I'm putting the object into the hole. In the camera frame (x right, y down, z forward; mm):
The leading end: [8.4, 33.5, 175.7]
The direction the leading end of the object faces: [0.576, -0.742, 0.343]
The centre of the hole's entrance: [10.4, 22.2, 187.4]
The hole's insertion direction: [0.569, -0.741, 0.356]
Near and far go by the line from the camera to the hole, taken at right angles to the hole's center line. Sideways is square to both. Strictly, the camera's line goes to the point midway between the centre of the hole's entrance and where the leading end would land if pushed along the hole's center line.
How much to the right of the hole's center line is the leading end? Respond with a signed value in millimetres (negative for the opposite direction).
+6.2
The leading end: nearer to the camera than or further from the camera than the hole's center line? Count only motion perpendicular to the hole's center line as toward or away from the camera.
nearer
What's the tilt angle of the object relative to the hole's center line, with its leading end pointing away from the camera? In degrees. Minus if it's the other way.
-1
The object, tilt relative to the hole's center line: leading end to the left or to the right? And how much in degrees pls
0 deg
